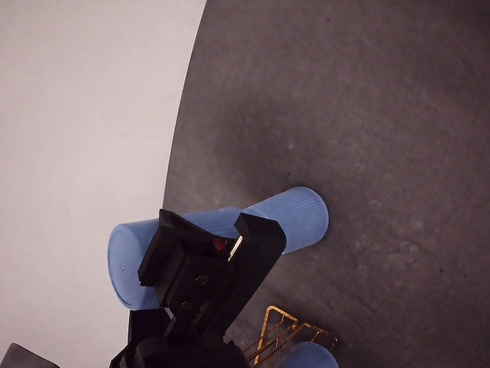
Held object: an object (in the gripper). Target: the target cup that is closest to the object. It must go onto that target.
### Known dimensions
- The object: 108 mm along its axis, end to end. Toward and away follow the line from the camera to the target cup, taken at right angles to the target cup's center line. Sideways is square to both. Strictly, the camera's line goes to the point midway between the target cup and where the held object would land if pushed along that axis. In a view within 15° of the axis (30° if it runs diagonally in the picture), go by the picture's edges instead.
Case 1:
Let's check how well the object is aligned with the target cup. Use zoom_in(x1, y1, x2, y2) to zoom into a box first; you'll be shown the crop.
zoom_in(110, 98, 380, 368)
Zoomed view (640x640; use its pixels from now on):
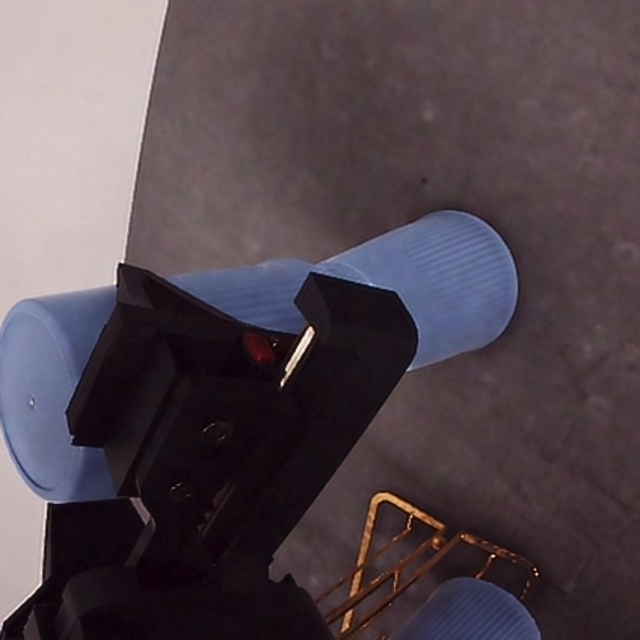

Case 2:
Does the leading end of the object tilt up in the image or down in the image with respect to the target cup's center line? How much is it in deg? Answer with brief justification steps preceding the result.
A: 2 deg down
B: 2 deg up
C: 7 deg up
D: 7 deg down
Leading end at [286, 365]
50 mm back along its center line: [188, 381]
If it were straight, that would be at [183, 402]
The difference has a component of 18.4 px up in the image
At about 2.98 px/mm, that's 18.4 / 2.98 = 6.2 mm
Its rear end leans asin(6.2 / 50) = 7° that way, so its leading end points down in the image
Answer: D

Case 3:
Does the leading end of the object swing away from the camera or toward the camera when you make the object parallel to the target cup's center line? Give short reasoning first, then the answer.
Leading end at [286, 365]
50 mm back along its center line: [188, 381]
If it were straight, that would be at [183, 402]
The difference has a component of 9.4 px toward the camera
At about 1.58 px/mm, that's 9.4 / 1.58 = 5.9 mm
Its rear end leans asin(5.9 / 50) = 7° that way, so its leading end points away from the camera
Answer: Toward
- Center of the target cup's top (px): [336, 325]
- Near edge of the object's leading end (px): [372, 336]
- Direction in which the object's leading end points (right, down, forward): [0.60, 0.09, 0.79]
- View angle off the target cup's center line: 42 deg

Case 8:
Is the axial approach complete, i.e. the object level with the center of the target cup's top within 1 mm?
No
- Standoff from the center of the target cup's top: 38.4 mm
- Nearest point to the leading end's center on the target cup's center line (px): [275, 346]
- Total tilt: 10 deg
